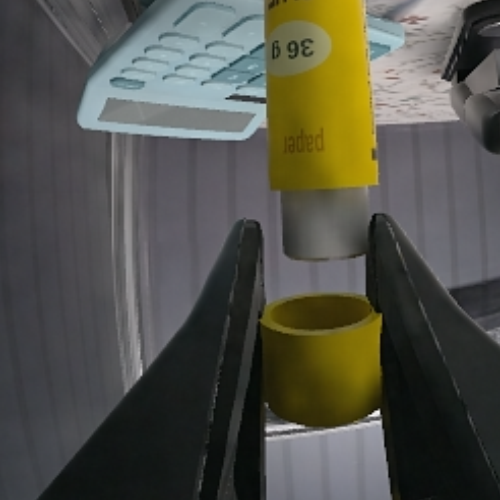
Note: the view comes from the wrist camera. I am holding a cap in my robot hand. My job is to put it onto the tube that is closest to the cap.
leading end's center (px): [320, 311]
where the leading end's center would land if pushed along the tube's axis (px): [318, 261]

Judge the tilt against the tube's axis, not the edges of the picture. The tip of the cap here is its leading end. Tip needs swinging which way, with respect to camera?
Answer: Away from the camera.

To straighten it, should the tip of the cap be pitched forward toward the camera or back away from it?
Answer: The tip should be pitched back away from the camera.

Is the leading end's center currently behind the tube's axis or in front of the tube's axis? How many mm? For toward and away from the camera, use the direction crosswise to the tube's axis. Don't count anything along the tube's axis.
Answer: Hard to tell from this view: somewhere between 11.0 mm in front and 2.0 mm behind. I'd look again from closer, or from another side.
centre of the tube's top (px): [327, 254]
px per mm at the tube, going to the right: 4.5
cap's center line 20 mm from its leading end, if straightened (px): [324, 394]
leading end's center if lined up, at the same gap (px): [329, 300]
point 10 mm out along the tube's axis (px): [329, 296]

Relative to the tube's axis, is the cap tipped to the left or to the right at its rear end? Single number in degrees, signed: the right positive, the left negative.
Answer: +1
